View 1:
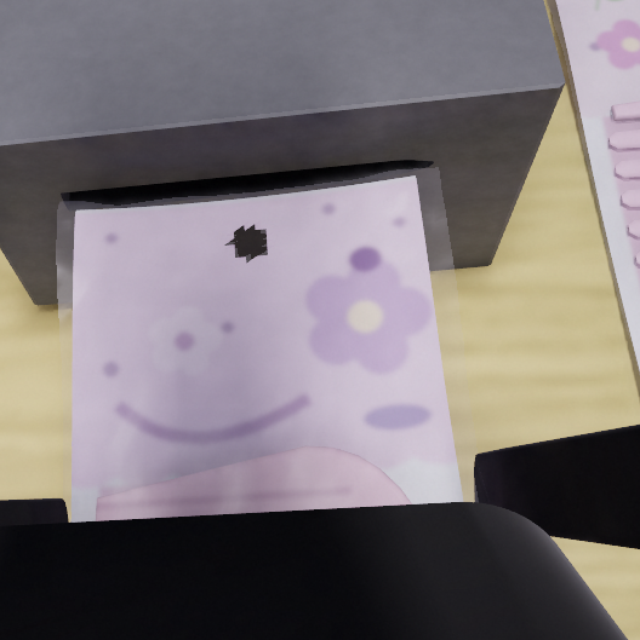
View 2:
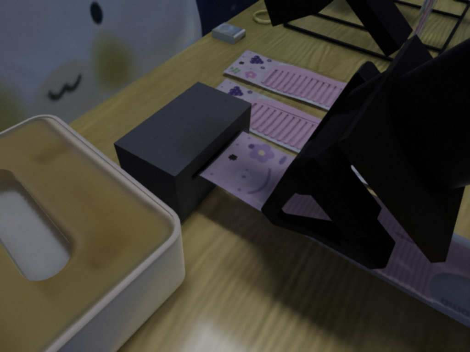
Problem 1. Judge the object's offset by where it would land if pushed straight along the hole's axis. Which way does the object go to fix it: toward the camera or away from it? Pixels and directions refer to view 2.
Away from the camera, 3.5 mm.
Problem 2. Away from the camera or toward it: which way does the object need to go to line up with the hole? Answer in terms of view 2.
away
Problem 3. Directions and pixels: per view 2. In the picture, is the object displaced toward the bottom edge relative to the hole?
No
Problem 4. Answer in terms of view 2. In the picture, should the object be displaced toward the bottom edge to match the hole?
Yes
